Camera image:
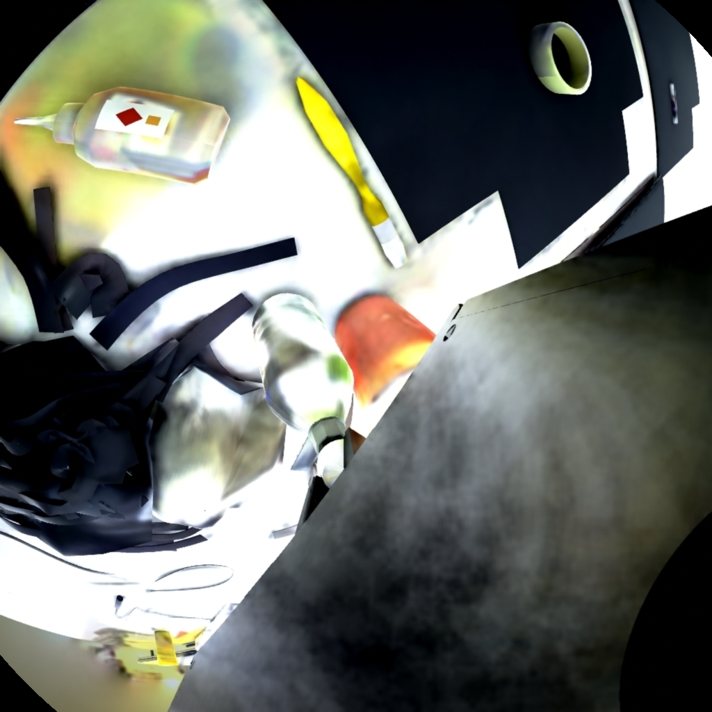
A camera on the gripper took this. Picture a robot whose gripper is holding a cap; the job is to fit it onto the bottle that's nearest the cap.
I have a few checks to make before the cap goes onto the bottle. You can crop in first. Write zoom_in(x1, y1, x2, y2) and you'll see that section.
zoom_in(300, 400, 400, 500)
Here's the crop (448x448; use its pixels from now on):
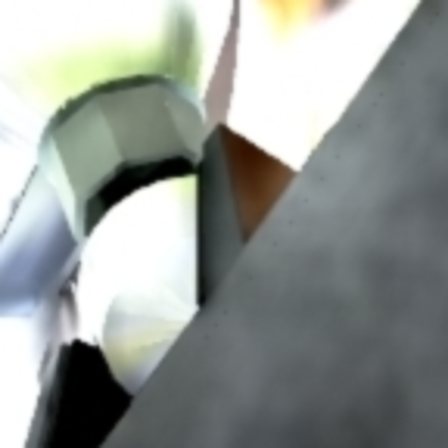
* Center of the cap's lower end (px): [179, 261]
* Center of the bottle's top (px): [151, 205]
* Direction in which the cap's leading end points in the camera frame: [-0.29, -0.22, 0.93]
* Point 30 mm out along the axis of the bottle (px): [226, 376]
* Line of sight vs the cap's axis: 34 degrees
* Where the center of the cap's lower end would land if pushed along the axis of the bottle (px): [154, 203]
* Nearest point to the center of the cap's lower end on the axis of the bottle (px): [176, 263]
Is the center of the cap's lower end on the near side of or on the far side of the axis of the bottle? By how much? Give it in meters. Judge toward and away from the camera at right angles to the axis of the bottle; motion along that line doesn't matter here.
Near side, 0.0002 m
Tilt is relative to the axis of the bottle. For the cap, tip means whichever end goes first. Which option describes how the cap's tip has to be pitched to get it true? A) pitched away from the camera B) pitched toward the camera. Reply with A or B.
B
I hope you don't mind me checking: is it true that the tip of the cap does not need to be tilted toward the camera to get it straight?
No
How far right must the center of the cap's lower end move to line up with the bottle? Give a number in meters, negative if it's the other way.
-0.0005
